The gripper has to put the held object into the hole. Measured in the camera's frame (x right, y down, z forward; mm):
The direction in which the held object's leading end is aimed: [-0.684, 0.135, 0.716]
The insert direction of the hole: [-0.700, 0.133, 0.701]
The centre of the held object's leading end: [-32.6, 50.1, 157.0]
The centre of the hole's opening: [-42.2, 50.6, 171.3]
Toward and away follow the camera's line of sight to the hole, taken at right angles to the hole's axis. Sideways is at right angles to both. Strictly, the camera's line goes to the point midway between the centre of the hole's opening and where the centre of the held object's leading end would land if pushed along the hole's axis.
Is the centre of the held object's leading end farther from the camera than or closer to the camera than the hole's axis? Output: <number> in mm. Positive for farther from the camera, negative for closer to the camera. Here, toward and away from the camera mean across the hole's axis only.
-2.6
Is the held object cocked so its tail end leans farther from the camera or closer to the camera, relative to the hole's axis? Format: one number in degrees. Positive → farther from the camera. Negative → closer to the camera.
-1.2
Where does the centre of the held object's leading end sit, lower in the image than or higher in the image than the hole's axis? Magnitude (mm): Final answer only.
Lower, 2.8 mm
